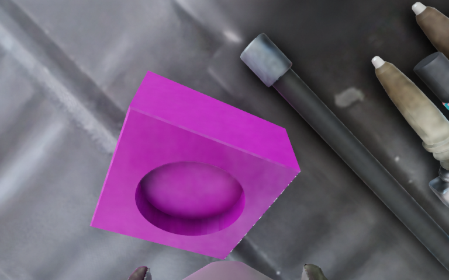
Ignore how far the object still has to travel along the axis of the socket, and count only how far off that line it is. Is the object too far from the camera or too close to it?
Too far from the camera, by 1.6 mm.
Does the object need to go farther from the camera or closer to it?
Closer to the camera, by 1.6 mm.
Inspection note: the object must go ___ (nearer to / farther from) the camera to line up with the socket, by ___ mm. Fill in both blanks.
Nearer to, 1.6 mm
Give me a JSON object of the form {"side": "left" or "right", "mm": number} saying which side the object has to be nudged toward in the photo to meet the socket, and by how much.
{"side": "left", "mm": 13.9}
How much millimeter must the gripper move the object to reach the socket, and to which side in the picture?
13.9 mm to the left
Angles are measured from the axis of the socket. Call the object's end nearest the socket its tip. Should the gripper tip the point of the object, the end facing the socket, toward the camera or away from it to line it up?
Away from it
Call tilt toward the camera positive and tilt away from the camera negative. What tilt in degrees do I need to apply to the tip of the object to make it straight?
-23°
